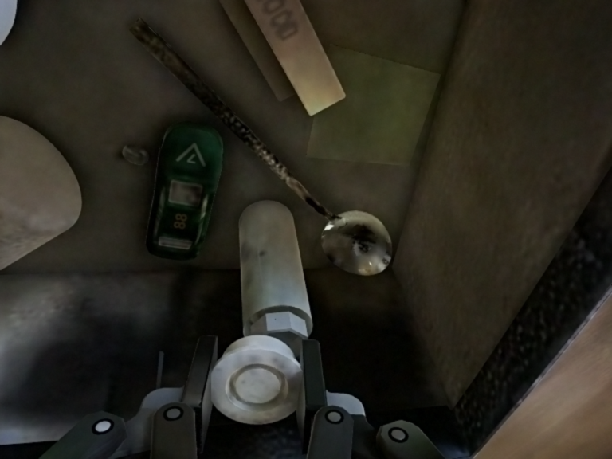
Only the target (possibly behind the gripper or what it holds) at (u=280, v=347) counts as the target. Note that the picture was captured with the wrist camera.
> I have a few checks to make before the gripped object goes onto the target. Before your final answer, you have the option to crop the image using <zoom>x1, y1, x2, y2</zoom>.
<zoom>130, 240, 330, 440</zoom>
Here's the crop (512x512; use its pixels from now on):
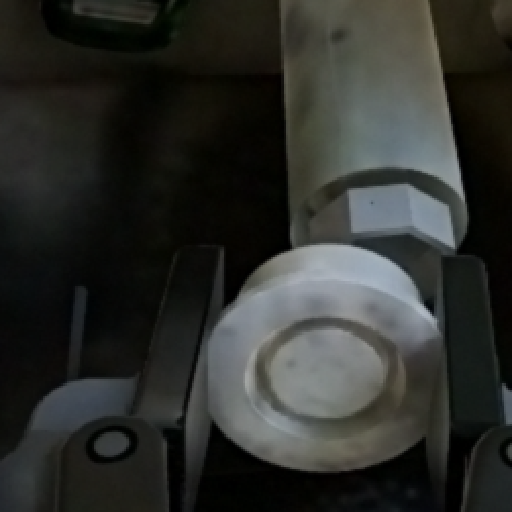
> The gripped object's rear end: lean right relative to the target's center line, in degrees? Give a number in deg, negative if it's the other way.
-5
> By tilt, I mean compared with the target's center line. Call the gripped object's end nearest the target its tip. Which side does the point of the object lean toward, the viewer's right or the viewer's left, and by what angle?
The viewer's right, 5°
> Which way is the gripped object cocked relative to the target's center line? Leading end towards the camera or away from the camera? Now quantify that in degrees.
Away, 14°
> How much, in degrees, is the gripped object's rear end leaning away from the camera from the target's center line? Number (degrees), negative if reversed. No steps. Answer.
-14
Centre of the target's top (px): [385, 276]
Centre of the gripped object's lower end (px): [329, 320]
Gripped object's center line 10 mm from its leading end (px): [326, 369]
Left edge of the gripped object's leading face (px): [233, 326]
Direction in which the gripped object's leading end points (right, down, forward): [-0.04, -0.43, 0.90]
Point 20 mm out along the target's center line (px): [398, 392]
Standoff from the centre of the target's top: 0.6 cm
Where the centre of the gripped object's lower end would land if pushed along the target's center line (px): [327, 287]
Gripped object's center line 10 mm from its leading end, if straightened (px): [333, 380]
